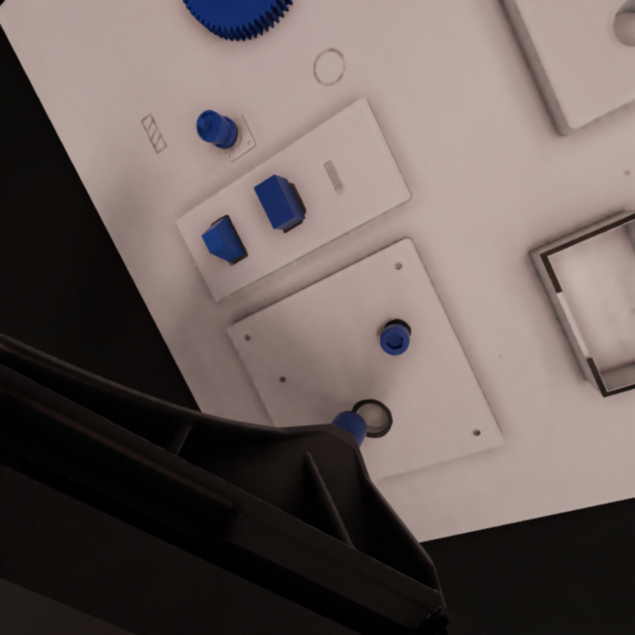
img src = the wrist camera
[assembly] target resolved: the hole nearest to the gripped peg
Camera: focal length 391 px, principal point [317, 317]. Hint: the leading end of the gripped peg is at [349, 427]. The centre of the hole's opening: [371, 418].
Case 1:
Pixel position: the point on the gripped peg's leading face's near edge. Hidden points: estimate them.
[355, 412]
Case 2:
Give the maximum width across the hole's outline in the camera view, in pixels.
33 px
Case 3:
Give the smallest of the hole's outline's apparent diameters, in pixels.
29 px
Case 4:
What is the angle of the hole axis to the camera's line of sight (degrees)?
28°
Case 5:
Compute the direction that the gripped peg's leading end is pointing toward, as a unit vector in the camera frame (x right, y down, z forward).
[0.33, -0.12, 0.94]
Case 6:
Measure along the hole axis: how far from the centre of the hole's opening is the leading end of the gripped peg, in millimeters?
27.6 mm
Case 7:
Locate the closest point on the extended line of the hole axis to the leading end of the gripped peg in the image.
[362, 445]
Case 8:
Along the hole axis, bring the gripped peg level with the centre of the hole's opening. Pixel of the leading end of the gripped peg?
[360, 402]
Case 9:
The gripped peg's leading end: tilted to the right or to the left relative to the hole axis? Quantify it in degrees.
right, 4°
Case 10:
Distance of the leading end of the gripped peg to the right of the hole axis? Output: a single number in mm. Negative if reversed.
-8.2
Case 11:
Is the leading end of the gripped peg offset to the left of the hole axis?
yes
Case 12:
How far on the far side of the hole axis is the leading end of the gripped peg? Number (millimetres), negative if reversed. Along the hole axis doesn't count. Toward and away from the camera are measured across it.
-6.0
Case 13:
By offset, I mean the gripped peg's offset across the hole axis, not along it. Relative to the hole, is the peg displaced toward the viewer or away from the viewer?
Toward the viewer
